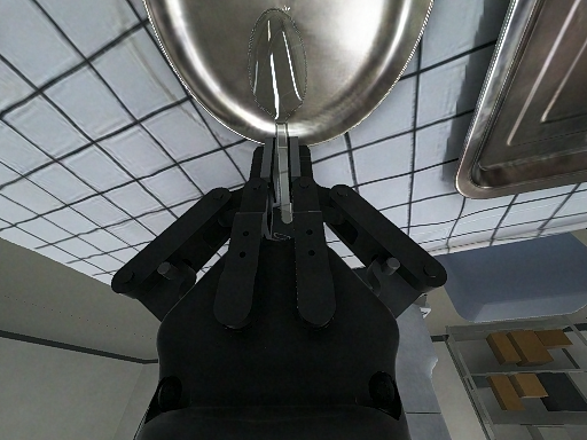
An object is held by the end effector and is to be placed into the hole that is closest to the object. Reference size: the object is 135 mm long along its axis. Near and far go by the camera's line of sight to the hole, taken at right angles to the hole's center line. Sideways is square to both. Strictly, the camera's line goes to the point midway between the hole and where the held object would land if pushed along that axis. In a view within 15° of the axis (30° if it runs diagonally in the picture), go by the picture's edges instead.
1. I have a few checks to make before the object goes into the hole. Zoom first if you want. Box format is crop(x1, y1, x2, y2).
crop(220, 150, 340, 270)
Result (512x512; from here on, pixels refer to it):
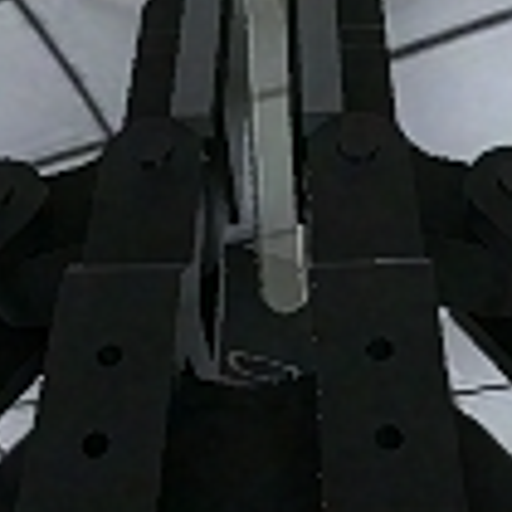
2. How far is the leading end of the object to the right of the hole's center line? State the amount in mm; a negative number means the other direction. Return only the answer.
-1.6
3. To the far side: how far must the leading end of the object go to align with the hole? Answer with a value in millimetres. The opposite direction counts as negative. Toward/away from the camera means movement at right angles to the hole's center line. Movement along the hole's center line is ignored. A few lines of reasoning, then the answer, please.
Leading end at [287, 313], hole at [264, 368]
Gap along the axis ≈ 14.9 mm
Pushed straight in, it lands at [264, 354]
Its miss has a component of 12.3 px to the far side
Scale that way ≈ 3.41 px/mm
Offset = 12.3 / 3.41 = 3.6 mm
Answer: -3.6
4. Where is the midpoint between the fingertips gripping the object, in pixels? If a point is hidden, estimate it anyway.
[266, 25]
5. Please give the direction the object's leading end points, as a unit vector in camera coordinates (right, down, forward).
[0.03, 0.74, 0.67]
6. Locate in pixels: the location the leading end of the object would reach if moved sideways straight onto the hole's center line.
[287, 327]
